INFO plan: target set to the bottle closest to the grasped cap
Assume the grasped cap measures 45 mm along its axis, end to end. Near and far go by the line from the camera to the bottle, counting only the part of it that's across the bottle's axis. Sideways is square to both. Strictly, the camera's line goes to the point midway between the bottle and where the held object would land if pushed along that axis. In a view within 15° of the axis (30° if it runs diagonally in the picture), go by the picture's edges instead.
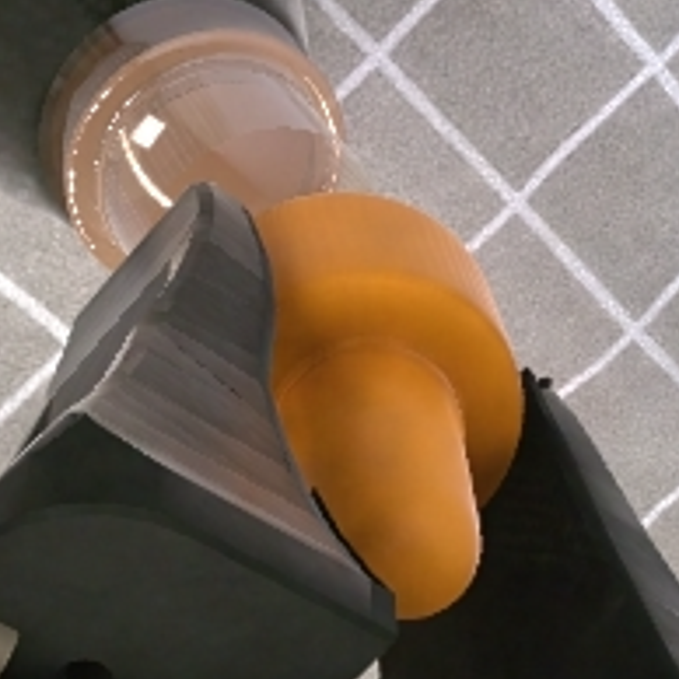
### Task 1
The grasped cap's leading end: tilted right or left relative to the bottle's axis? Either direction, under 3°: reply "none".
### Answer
right

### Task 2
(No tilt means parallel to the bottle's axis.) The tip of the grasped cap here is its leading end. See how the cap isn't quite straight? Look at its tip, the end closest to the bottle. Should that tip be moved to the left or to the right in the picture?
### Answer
Left

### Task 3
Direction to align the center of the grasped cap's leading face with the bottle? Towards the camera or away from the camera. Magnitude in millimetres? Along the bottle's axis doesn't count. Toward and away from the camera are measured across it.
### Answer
towards, 2.6 mm

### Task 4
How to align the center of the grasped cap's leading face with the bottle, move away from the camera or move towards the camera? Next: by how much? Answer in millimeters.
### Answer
towards, 2.6 mm

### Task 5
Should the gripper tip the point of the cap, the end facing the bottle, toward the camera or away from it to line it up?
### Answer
Toward the camera

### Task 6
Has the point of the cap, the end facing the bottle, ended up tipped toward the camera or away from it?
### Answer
Away from it
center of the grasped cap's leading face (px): (333, 341)
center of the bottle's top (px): (218, 177)
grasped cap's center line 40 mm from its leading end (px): (408, 549)
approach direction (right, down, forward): [-0.42, -0.47, 0.77]
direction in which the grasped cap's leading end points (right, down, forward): [-0.21, -0.38, 0.90]
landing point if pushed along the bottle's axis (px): (226, 196)
